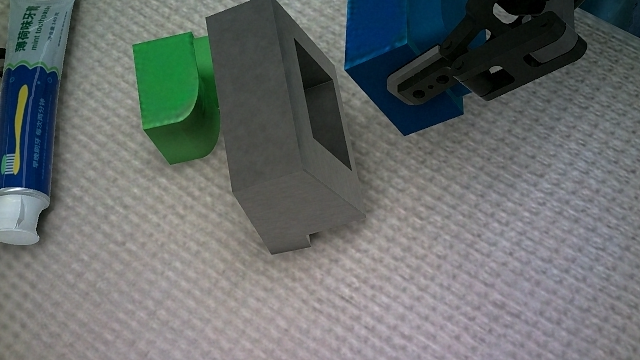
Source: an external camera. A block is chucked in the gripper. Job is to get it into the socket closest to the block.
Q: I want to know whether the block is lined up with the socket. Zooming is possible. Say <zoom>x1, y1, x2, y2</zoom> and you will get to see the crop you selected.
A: <zoom>220, 0, 500, 280</zoom>
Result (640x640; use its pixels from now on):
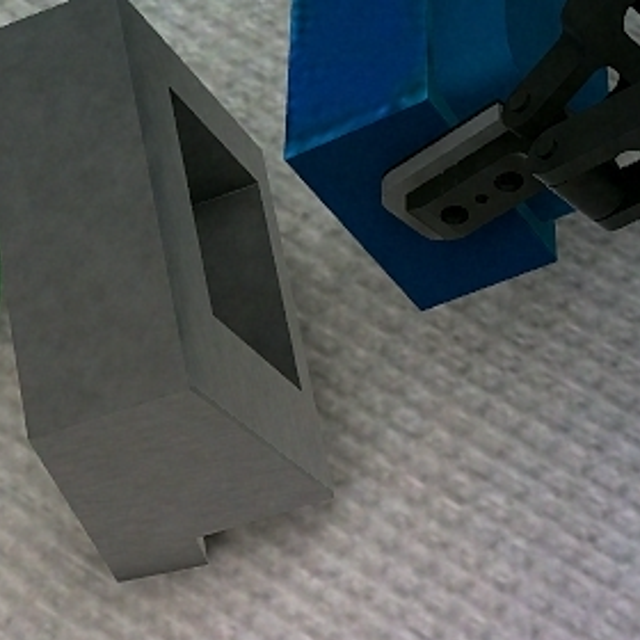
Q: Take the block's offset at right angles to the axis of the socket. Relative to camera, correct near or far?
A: Far
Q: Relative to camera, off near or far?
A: Near
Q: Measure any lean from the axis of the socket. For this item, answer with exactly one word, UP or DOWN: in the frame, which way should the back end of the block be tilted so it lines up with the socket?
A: DOWN
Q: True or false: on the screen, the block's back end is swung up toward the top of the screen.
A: True
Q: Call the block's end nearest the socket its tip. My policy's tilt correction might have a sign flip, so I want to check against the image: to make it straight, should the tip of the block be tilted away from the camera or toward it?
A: The tip should be tilted toward the camera.
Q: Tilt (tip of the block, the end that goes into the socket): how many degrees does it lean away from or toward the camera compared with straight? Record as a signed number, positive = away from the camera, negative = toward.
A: 11.7°
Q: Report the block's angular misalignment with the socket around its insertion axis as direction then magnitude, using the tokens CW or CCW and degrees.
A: CW 20.0
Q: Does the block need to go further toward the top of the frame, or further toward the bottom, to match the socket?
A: Further toward the bottom
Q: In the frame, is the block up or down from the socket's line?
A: It's up from the line in the frame.
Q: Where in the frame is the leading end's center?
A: [356, 145]
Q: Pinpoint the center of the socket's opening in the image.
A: [237, 243]
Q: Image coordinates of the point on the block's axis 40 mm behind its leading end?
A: [500, 85]
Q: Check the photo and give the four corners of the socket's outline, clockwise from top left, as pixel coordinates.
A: [168, 84], [258, 182], [301, 391], [212, 314]
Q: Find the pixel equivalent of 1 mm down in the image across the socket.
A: 3.8
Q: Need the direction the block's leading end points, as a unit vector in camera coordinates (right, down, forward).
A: [-0.83, 0.30, 0.47]
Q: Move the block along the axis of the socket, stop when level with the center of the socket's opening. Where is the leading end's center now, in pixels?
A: [204, 198]
